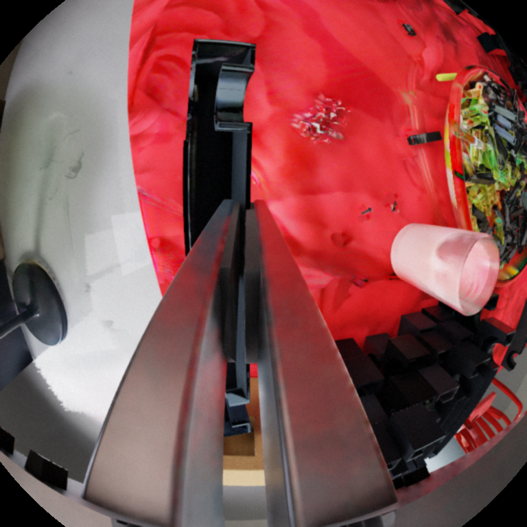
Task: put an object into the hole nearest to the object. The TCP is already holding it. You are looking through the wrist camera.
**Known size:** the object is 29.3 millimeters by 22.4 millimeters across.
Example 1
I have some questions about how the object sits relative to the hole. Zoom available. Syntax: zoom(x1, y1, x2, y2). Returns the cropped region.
zoom(190, 360, 290, 460)
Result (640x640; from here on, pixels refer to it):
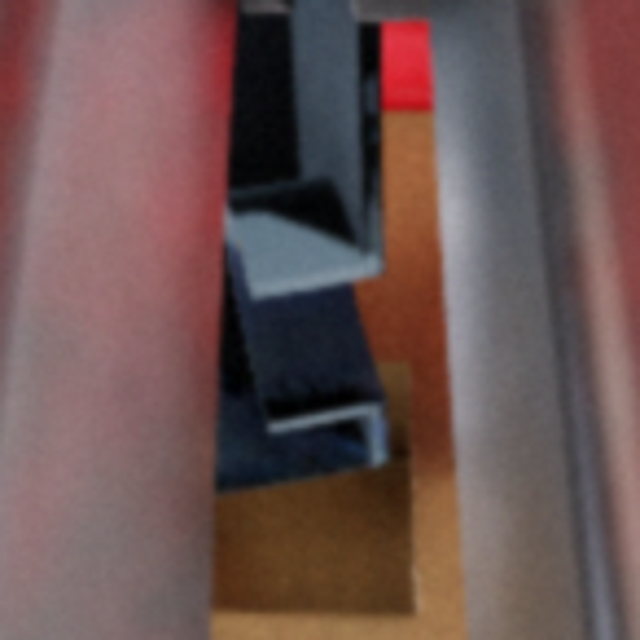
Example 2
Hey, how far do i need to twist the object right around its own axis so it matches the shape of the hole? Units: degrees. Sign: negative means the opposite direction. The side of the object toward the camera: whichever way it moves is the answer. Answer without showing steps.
-14.9
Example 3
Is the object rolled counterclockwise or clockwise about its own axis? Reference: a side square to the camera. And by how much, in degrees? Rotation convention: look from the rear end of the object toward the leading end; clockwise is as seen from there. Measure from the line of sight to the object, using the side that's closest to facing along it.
Counterclockwise, 5.3°
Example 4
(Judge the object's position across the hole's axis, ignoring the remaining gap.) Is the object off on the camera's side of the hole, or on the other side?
the other side
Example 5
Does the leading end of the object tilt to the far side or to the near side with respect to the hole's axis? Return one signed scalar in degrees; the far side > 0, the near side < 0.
4.4
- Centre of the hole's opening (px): (281, 480)
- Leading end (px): (248, 373)
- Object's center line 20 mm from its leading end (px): (233, 265)
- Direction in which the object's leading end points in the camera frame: [-0.03, 0.95, 0.31]
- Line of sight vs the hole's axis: 33.1°
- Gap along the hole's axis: 12.0 mm
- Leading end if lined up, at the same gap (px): (274, 421)
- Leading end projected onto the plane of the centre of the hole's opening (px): (256, 434)
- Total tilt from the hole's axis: 4.4°
